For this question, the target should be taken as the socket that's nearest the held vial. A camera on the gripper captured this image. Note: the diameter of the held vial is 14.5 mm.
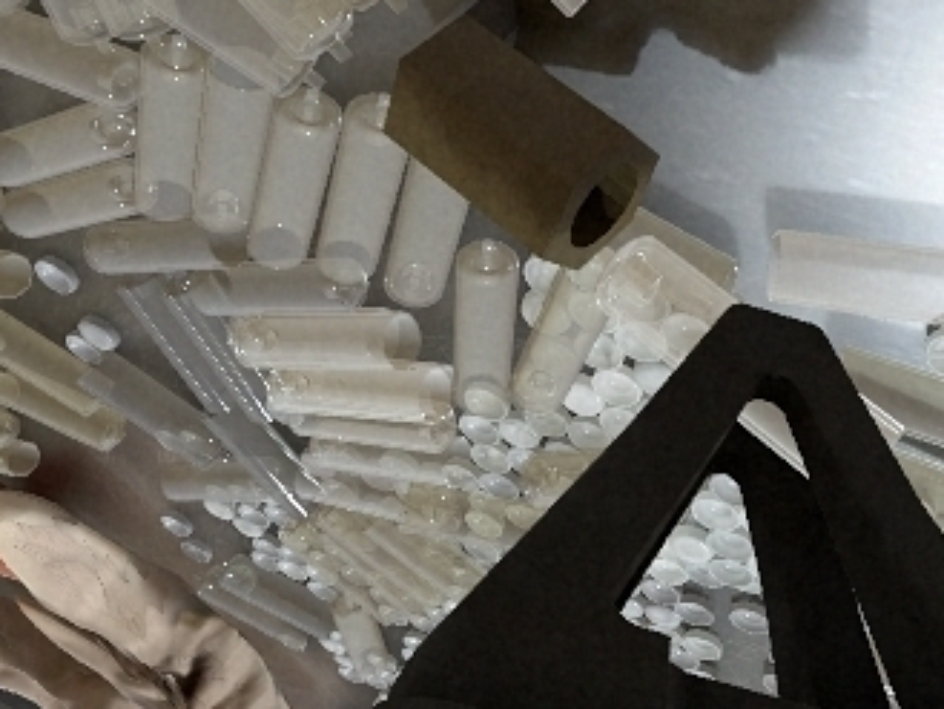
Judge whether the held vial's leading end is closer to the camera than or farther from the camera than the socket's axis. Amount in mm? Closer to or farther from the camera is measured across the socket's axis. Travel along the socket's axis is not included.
2.1 mm closer

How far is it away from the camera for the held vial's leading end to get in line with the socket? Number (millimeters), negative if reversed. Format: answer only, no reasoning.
2.1

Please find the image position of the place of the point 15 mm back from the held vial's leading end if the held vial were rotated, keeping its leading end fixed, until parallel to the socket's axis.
(670, 306)

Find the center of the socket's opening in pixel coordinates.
(604, 206)

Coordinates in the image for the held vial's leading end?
(599, 251)

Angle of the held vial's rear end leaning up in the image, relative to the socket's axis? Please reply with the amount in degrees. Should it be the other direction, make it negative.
-0.3

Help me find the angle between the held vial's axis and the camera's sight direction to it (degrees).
68.9

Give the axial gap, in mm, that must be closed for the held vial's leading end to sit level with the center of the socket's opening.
4.9 mm

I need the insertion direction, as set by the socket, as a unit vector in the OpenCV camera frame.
[-0.75, -0.58, 0.32]

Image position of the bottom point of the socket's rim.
(574, 247)

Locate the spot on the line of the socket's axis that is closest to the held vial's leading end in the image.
(627, 223)

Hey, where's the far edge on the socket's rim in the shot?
(619, 219)

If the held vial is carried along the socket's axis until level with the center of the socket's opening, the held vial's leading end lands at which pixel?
(577, 234)
